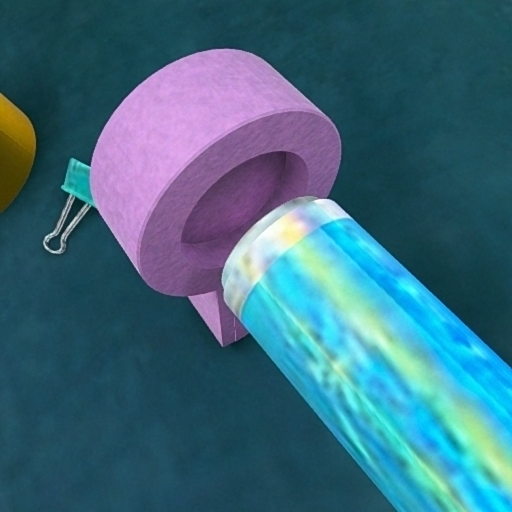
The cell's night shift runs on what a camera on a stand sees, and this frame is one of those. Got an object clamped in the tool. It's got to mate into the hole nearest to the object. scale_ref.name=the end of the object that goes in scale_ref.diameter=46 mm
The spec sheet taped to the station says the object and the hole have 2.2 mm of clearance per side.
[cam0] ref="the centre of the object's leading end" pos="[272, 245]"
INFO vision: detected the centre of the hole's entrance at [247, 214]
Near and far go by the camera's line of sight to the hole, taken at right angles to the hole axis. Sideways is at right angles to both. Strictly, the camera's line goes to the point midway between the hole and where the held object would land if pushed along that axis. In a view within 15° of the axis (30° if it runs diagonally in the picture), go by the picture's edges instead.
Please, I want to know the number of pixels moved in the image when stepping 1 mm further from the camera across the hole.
1.6
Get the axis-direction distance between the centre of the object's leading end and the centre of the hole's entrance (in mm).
15 mm
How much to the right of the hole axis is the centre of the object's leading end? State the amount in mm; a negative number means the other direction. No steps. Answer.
0
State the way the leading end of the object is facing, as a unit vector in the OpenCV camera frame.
[-0.61, -0.68, 0.41]
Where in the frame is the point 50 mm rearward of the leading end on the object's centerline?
[386, 366]
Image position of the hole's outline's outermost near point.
[218, 179]
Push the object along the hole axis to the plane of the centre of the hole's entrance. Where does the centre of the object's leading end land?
[246, 214]
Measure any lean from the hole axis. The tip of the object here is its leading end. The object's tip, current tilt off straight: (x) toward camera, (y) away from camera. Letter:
x
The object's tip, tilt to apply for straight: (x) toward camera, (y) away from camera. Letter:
y
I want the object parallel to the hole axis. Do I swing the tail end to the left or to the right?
left
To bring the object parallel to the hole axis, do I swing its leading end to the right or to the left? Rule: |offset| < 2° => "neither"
right
